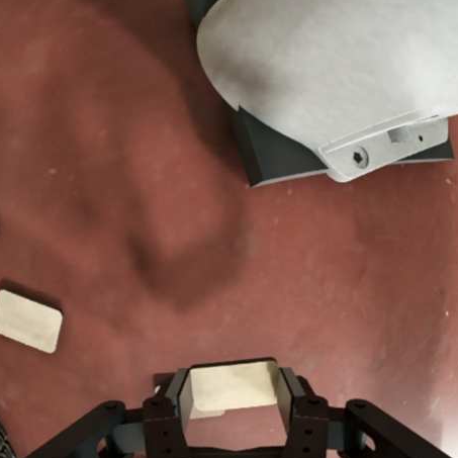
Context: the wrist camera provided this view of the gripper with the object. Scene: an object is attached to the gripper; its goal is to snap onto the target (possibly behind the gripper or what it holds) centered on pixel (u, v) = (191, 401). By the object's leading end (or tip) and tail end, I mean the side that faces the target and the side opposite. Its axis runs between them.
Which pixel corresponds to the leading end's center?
(234, 382)

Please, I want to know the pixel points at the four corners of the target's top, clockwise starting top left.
(153, 385), (225, 379), (225, 415), (158, 422)

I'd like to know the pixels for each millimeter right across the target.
1.5

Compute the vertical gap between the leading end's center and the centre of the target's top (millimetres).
33.5

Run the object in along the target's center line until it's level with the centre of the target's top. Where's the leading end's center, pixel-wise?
(220, 359)

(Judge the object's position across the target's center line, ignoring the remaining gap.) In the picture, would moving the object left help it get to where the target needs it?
Yes

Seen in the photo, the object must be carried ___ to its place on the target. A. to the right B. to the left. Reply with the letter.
B

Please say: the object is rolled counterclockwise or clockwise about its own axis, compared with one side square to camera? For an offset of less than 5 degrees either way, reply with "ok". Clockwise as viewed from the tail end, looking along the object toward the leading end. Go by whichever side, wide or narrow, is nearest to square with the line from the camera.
counterclockwise

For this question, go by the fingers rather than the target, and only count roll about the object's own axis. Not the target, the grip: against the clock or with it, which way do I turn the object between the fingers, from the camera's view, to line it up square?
with

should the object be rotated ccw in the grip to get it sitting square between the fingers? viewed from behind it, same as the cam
no

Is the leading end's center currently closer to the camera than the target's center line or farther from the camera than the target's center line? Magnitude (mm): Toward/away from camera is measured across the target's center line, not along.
21.4 mm closer

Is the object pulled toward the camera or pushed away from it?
pulled

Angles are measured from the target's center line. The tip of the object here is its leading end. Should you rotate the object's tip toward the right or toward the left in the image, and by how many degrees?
Toward the left, 16.6°

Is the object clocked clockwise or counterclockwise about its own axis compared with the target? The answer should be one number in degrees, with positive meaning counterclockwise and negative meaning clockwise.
8.8

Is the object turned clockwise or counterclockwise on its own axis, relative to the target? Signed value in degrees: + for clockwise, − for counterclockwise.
-8.8

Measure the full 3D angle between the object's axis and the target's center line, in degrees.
16.7
